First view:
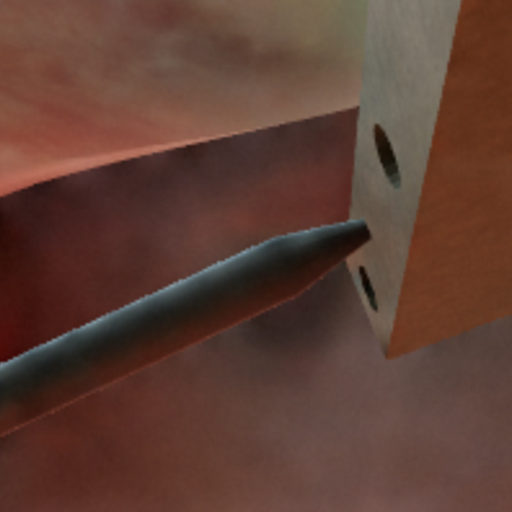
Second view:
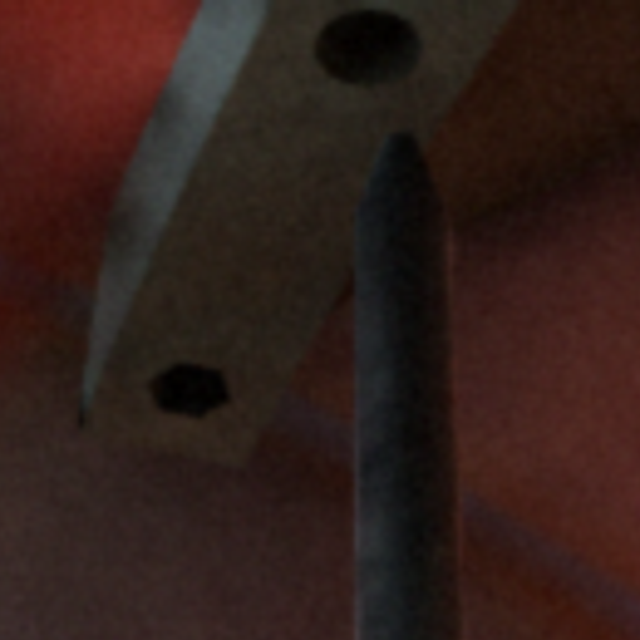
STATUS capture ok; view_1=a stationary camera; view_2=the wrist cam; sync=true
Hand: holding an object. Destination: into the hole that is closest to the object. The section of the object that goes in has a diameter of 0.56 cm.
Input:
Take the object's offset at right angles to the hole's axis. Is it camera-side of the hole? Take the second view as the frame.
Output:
No.

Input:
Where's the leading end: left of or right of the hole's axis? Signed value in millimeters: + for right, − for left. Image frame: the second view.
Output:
2.0

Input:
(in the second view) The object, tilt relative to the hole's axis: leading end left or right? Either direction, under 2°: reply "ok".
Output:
ok

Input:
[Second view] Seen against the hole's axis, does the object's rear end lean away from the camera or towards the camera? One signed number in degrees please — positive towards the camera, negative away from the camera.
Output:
-8

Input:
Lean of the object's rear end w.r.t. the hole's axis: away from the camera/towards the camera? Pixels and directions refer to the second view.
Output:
away
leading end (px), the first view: (367, 228)
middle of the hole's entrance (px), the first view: (386, 157)
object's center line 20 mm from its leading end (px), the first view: (160, 323)
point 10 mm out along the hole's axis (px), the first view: (280, 193)
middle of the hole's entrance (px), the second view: (368, 48)
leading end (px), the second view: (400, 141)
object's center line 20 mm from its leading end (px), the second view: (399, 352)
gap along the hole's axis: 3.2 mm
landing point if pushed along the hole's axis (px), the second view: (400, 117)
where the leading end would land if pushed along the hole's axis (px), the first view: (400, 216)
